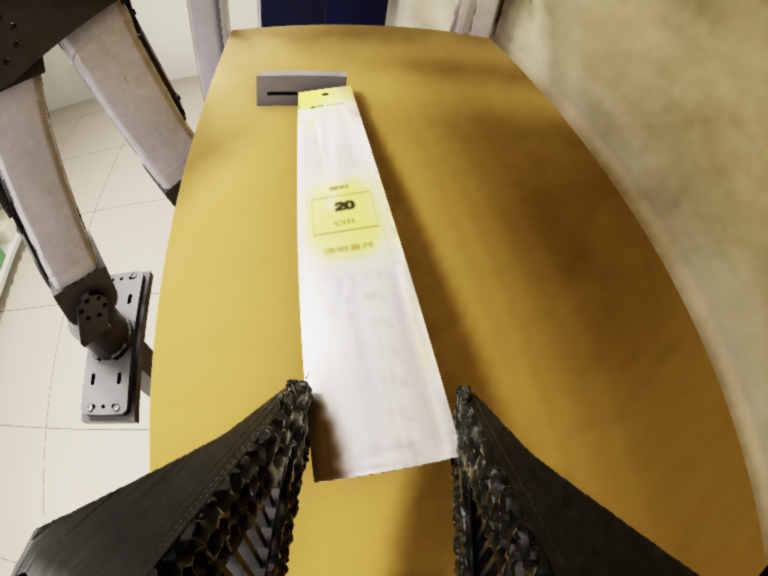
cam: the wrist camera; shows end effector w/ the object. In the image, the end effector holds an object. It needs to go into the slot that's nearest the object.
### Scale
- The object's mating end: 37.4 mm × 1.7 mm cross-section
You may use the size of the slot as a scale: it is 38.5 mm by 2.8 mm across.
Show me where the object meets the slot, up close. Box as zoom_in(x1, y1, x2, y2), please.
zoom_in(240, 10, 450, 220)
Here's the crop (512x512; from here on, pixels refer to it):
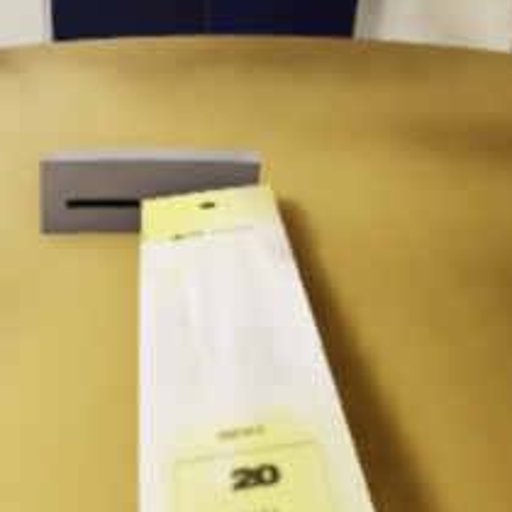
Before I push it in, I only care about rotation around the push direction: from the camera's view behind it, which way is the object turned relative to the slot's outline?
Counterclockwise
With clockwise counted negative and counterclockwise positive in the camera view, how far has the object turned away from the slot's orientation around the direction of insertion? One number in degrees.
+9°
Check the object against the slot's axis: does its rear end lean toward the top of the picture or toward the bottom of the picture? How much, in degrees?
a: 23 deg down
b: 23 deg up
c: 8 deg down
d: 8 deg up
c
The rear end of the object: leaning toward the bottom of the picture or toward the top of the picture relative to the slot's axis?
Down
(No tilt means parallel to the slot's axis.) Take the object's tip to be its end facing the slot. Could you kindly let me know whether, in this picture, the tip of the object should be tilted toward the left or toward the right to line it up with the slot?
The tip should be tilted toward the right.
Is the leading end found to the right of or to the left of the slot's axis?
Right
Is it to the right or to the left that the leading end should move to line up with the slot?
Left
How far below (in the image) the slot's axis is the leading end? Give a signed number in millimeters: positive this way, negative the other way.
-1.5
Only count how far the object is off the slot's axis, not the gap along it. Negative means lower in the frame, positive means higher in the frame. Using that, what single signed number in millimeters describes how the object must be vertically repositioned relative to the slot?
-1.5 mm
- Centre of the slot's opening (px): x=130, y=203
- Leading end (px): x=205, y=193
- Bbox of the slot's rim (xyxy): [65, 199, 195, 208]
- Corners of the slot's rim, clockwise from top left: x=65, y=199, x=195, y=199, x=194, y=208, x=66, y=208
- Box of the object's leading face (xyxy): [142, 184, 269, 204]
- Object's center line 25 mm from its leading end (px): x=210, y=223
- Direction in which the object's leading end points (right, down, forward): [-0.17, -0.75, 0.64]
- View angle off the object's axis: 19 deg
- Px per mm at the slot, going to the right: 3.4
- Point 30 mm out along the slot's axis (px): x=116, y=226
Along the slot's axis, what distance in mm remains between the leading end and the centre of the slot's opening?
Hard to tell when looking along the axis: probably 0 to 10 mm. A side view would help.
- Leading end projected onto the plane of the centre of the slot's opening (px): x=206, y=192
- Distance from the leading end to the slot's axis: 22.6 mm
